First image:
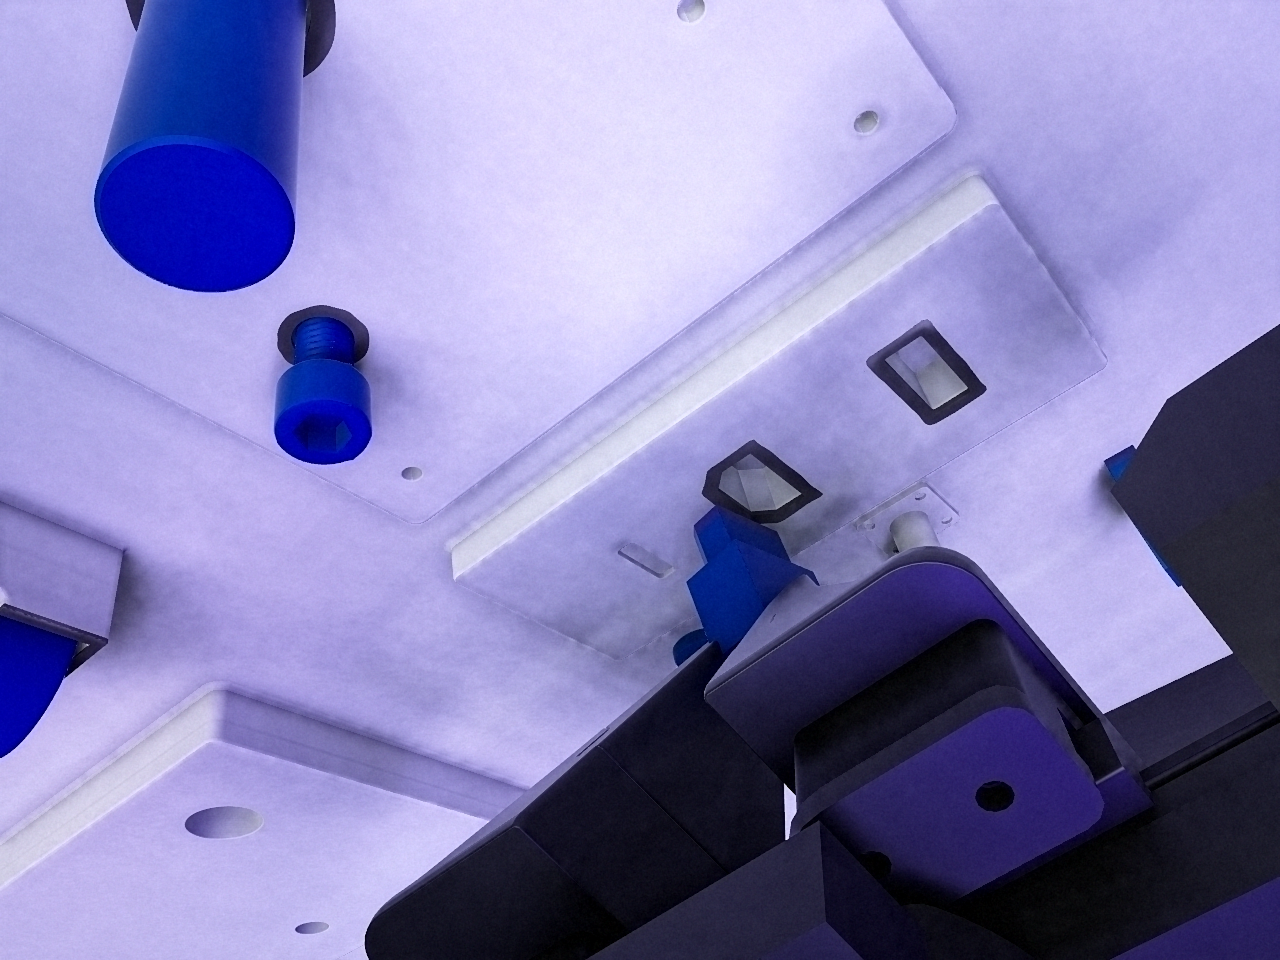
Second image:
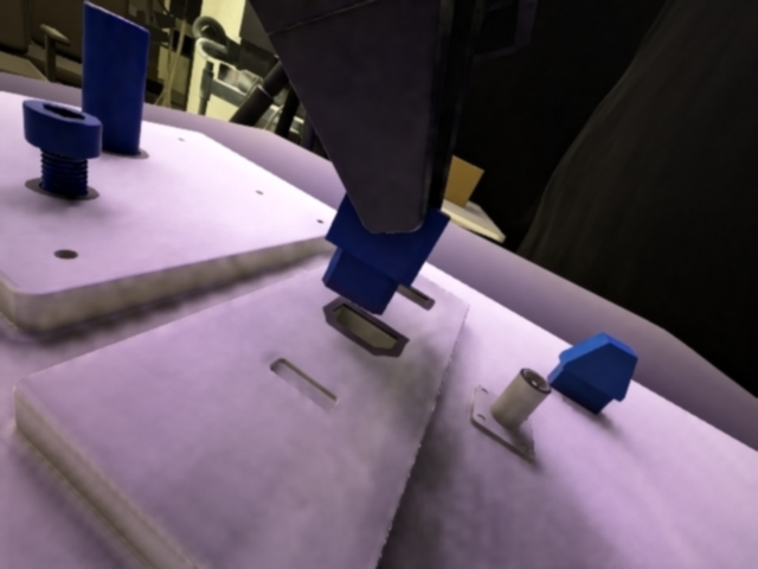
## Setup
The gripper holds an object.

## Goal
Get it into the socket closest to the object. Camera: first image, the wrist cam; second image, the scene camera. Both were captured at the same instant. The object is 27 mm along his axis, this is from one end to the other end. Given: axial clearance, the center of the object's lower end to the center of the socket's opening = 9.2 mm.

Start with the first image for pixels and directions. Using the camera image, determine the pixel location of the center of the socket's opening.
(757,489)
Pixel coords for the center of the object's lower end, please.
(732,532)
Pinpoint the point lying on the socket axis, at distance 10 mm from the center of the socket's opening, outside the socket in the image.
(771,531)
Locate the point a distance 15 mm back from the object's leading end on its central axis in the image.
(760,597)
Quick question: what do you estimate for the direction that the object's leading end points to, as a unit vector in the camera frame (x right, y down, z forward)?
[-0.26, -0.71, 0.66]
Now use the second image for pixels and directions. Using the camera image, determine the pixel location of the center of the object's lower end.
(353,295)
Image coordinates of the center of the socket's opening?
(364,327)
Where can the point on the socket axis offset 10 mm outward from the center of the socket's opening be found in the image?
(379,296)
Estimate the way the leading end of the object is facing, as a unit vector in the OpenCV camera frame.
[-0.46, 0.83, 0.33]
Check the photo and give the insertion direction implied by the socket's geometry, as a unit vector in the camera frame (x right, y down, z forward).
[-0.40, 0.82, 0.40]
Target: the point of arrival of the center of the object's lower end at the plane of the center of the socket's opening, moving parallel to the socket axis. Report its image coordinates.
(340,324)
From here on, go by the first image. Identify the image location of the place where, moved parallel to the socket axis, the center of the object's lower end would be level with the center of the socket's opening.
(720,493)
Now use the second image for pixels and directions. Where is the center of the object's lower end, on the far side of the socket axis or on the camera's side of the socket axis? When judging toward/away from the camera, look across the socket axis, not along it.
camera's side
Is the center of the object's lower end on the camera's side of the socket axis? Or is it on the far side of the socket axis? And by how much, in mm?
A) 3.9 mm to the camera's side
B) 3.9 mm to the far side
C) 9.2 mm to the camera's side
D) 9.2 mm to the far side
A
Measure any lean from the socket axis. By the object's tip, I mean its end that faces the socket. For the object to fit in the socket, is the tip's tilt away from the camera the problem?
No
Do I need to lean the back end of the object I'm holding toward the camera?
Yes.
